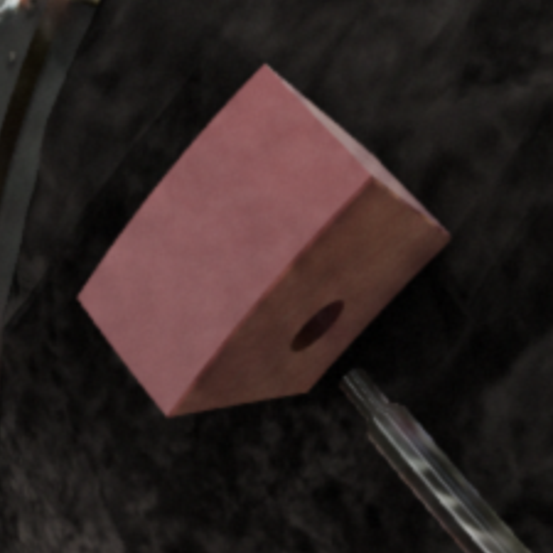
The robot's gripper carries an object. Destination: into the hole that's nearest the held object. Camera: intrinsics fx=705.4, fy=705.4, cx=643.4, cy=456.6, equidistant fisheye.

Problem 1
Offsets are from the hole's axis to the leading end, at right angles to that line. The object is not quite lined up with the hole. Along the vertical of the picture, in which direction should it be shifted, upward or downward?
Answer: Upward
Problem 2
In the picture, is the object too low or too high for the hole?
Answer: It's too low in the picture.
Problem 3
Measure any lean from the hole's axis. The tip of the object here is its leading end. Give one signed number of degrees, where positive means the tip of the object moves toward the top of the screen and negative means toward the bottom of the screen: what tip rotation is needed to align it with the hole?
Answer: -4
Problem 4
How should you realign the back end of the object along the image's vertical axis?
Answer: Tilt it up
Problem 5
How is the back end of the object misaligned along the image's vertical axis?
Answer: Tilted down
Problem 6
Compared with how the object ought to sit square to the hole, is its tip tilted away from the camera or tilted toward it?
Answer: Away from the camera
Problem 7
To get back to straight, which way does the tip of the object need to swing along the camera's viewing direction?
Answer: Toward the camera
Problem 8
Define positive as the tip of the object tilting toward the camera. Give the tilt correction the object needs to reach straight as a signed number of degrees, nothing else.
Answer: 6
